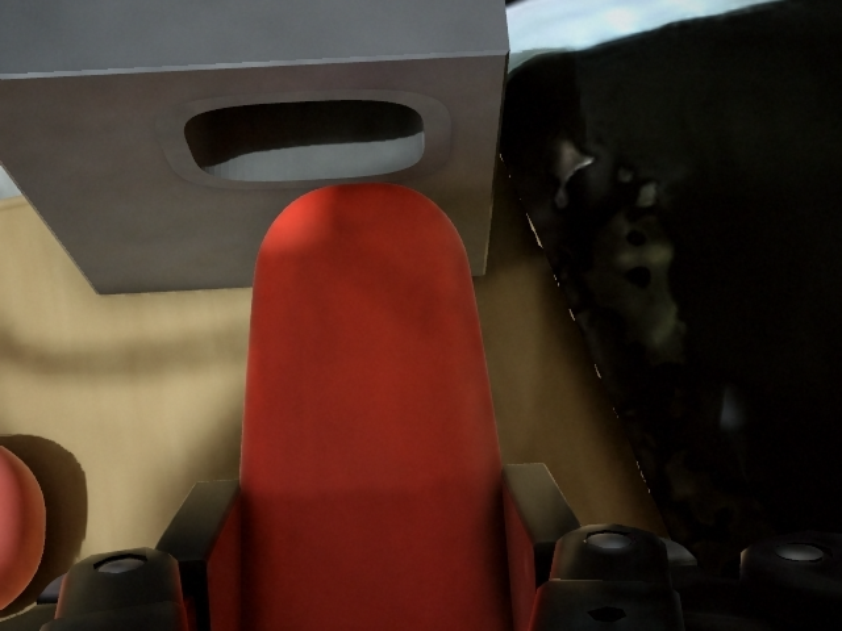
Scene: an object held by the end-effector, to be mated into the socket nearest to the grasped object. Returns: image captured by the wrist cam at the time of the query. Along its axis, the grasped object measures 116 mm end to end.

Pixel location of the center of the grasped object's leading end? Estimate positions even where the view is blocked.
x=359, y=195
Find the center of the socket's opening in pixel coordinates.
x=307, y=143
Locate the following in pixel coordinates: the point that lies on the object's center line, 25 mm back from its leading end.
x=365, y=340
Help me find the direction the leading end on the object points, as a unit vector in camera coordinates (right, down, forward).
[-0.06, -0.95, 0.31]
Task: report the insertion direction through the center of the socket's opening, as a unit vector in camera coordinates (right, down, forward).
[-0.05, -0.92, 0.39]
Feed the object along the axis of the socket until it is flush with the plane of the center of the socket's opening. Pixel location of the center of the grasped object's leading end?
x=358, y=159
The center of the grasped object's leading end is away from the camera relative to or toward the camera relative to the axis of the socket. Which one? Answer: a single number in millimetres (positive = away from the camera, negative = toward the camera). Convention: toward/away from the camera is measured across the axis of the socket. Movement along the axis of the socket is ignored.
4.9
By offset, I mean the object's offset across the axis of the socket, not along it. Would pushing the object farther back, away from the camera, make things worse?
Yes
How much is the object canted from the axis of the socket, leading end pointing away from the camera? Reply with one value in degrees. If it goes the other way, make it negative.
-5.3
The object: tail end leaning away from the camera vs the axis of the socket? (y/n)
yes
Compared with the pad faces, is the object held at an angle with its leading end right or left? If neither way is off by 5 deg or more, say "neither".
neither
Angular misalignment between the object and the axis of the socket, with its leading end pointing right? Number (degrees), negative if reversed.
-0.8
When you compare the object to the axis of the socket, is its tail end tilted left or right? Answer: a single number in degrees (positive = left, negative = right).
-0.8
